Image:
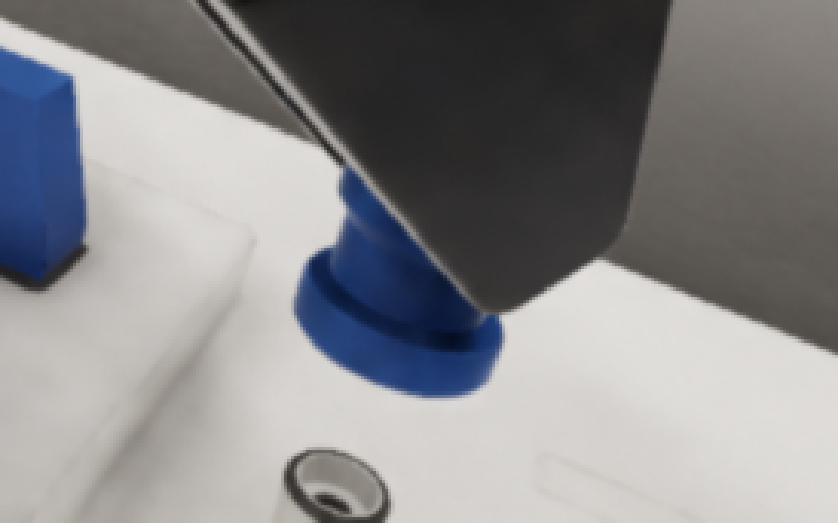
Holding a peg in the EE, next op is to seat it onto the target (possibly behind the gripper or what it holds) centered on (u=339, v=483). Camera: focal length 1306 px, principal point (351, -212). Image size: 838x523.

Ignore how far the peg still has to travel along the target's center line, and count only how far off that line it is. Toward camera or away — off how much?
8 mm toward the camera.
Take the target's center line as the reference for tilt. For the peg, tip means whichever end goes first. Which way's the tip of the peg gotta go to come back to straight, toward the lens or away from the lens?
Away
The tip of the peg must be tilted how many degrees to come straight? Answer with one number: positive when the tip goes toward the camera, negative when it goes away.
-3°
